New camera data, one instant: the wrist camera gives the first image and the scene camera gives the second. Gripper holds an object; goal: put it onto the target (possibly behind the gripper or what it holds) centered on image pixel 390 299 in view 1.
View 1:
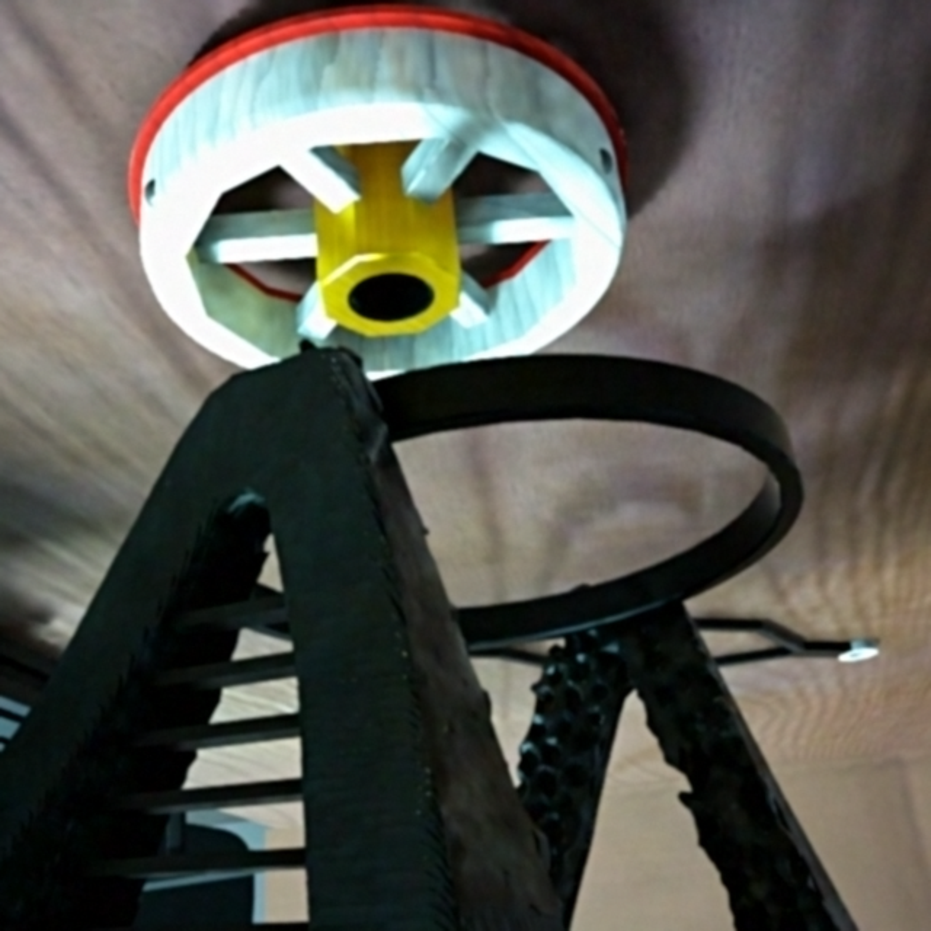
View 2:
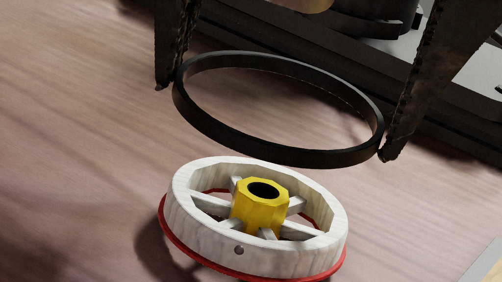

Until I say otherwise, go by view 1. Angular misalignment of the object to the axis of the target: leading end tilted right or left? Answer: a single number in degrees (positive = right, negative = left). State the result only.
-1

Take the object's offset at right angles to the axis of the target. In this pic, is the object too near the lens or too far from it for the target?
Too near

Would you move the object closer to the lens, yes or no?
No

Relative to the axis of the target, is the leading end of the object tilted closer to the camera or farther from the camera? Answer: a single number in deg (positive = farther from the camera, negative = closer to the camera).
1

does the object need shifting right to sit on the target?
no

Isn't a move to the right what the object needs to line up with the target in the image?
No

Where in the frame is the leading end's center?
[490, 513]

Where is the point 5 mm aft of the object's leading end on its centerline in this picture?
[495, 551]

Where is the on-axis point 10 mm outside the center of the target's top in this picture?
[395, 362]

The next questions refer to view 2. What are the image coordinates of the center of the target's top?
[263, 190]

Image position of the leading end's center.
[276, 114]

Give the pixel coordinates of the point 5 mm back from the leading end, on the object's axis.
[280, 101]

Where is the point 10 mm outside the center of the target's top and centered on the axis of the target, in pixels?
[270, 165]

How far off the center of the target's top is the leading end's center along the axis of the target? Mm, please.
34 mm

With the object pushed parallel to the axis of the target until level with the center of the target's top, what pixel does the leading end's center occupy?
[252, 201]

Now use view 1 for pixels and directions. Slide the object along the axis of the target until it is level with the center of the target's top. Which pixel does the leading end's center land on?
[463, 277]

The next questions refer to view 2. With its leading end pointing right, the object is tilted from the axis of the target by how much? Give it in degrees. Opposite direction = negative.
0
